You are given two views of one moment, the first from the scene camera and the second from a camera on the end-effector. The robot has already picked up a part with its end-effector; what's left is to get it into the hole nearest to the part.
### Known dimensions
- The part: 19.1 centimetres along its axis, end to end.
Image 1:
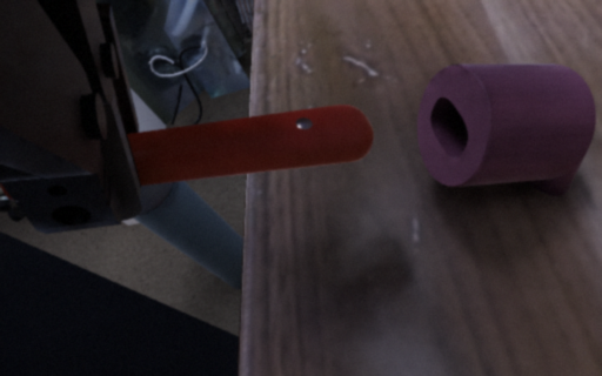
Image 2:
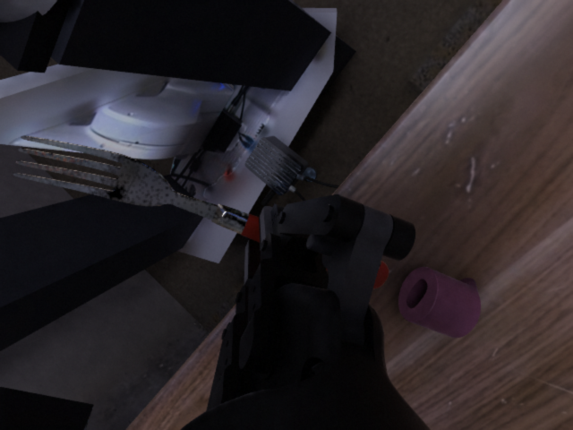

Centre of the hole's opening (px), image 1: (448, 127)
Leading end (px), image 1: (369, 129)
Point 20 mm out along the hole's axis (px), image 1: (382, 130)
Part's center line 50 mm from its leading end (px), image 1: (178, 152)
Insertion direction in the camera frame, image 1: [0.97, -0.07, 0.23]
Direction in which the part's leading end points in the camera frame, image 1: [0.97, -0.14, 0.22]
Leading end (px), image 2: (385, 278)
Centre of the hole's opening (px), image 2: (416, 293)
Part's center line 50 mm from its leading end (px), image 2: (307, 248)
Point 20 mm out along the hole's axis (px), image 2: (388, 282)
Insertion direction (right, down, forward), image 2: [0.89, 0.37, 0.27]
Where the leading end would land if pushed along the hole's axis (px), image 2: (417, 290)
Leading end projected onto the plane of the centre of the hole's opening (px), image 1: (444, 126)
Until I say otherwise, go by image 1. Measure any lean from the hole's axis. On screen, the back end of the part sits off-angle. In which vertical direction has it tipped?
Down
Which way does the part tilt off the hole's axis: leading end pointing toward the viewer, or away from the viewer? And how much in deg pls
0°
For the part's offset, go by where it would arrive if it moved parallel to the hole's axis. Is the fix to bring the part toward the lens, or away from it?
Toward the lens, 1.6 mm.
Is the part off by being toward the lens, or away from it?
Away from the lens, 1.6 mm.
